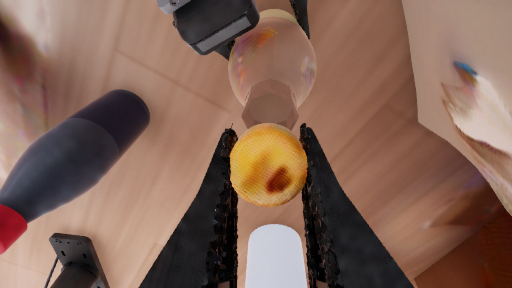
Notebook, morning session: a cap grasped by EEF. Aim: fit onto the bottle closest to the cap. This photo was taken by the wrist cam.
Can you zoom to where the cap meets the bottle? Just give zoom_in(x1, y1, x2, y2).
zoom_in(210, 70, 360, 220)
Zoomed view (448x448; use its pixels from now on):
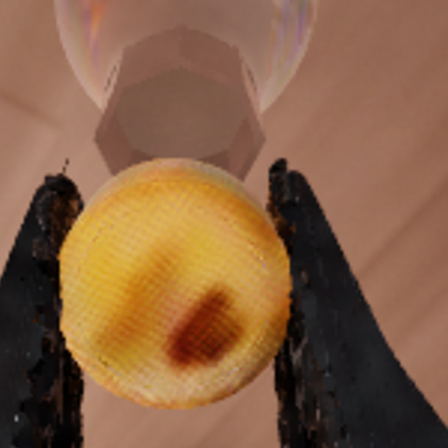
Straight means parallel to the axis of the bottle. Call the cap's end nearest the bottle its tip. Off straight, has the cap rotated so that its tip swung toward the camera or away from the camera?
Away from the camera
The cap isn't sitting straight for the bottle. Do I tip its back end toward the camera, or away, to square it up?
Away
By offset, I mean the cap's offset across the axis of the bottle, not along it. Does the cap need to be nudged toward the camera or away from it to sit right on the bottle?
Toward it
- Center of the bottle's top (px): x=178, y=139
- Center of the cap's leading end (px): x=173, y=260
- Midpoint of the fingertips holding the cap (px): x=170, y=189
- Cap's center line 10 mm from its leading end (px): x=173, y=279
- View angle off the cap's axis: 16 deg
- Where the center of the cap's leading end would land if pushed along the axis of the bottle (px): x=175, y=223
